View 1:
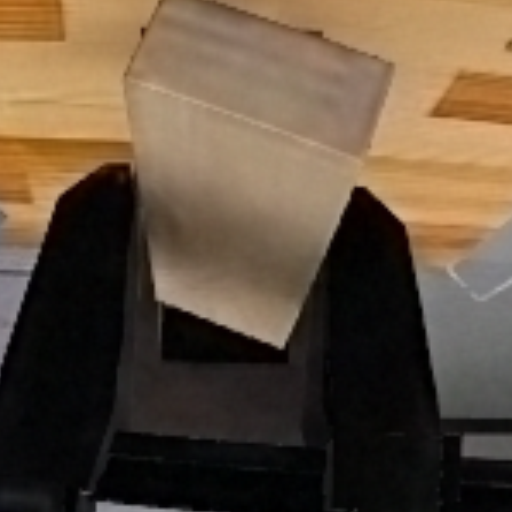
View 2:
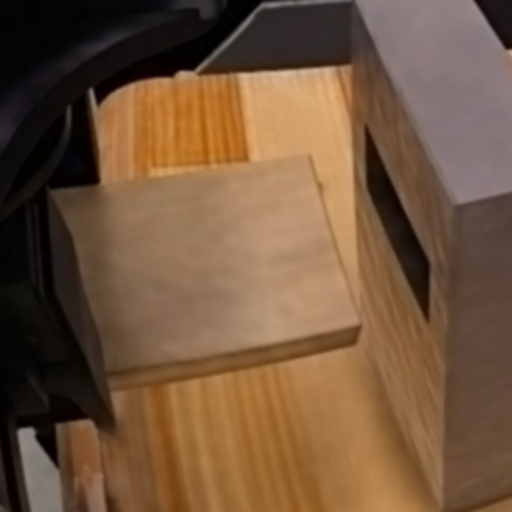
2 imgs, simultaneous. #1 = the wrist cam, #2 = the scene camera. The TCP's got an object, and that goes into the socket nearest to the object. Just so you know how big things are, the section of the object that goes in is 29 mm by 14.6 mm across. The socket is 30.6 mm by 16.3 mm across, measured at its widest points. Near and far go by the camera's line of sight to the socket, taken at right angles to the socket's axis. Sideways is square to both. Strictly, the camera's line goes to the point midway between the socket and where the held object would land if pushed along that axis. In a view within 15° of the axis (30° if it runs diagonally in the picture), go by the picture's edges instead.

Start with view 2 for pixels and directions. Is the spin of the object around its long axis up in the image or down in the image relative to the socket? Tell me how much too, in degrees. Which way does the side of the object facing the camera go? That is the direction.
Down, 21°
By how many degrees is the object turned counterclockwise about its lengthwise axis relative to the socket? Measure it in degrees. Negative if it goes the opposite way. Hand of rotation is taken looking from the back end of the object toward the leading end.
-21
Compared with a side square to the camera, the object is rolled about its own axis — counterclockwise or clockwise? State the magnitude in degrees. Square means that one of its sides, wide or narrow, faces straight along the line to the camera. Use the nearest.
Counterclockwise, 17°
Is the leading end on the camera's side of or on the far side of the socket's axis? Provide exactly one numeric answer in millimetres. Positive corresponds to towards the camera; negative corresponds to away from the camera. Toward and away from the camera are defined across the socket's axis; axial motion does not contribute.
-3.9
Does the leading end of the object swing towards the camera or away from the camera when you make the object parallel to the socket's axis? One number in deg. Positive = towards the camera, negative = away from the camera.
0
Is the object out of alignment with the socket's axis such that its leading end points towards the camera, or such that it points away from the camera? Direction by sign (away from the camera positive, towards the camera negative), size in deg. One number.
0
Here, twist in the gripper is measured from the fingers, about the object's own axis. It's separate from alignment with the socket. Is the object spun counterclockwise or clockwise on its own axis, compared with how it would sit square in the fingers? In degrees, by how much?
Clockwise, 17°
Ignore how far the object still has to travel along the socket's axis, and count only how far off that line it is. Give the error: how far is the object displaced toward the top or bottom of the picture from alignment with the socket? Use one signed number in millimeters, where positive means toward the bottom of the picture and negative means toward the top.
+2.4 mm
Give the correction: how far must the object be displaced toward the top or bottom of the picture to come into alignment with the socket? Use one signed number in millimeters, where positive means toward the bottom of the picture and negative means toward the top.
-2.4 mm
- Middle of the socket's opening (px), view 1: (226, 326)
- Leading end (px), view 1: (231, 294)
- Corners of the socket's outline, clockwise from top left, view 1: (159, 289), (295, 292), (295, 364), (156, 360)
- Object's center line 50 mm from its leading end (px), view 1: (241, 209)
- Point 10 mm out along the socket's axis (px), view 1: (228, 315)
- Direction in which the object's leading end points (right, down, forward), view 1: [0.09, 0.27, 0.96]
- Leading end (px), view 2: (333, 250)
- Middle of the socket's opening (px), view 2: (394, 221)
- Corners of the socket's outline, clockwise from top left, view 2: (365, 120), (430, 263), (428, 326), (366, 187)
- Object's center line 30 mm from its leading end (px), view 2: (150, 281)
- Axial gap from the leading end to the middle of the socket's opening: 10.1 mm
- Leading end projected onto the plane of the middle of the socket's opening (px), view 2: (393, 237)
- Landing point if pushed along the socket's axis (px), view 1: (229, 306)
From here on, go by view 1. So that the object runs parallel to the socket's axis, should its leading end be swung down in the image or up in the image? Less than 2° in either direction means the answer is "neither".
neither
